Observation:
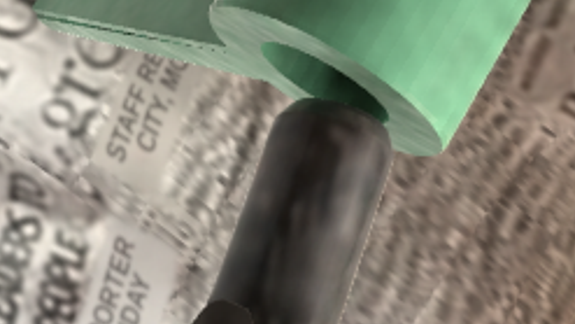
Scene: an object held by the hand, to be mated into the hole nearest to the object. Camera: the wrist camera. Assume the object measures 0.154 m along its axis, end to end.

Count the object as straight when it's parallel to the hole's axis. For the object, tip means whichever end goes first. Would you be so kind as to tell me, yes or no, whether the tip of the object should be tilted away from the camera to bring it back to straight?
No
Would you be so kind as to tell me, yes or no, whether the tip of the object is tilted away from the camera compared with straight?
Yes
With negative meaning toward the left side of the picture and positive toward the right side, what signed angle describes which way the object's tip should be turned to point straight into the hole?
+11°
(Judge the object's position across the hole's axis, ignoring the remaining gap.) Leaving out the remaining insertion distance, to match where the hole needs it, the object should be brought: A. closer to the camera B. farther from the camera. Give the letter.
B
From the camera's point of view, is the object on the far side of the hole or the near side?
The near side
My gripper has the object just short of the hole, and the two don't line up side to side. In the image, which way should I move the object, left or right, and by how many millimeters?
Left, 3.3 mm
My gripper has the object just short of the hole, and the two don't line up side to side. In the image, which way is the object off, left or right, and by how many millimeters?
Right, 3.3 mm
